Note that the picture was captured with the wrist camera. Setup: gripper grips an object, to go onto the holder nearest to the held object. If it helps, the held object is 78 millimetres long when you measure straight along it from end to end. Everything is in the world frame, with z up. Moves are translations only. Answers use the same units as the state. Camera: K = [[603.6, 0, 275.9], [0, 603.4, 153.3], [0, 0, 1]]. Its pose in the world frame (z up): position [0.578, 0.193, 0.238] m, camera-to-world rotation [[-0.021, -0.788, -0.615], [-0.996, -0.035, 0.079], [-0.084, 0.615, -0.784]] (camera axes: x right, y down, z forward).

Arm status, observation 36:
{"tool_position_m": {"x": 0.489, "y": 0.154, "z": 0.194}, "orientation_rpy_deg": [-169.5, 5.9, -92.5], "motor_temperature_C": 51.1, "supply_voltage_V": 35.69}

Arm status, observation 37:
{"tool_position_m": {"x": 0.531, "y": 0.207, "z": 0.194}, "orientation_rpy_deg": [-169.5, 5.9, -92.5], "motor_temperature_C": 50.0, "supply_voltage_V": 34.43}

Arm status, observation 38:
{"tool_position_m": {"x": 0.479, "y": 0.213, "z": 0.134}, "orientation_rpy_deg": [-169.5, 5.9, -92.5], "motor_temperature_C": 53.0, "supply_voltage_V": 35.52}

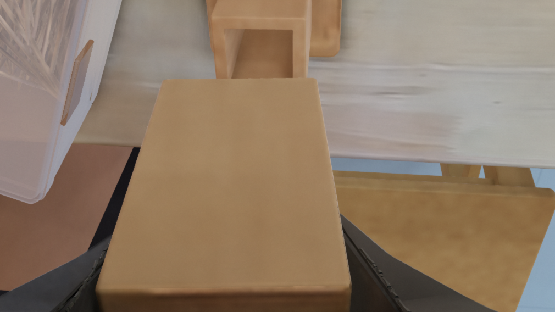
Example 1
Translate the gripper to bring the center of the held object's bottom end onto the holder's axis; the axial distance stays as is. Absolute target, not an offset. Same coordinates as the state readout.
{"x": 0.484, "y": 0.212, "z": 0.134}

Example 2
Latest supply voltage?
35.52 V

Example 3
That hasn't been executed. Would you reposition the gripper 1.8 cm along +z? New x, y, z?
{"x": 0.479, "y": 0.213, "z": 0.152}

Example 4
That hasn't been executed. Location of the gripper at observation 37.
{"x": 0.531, "y": 0.207, "z": 0.194}
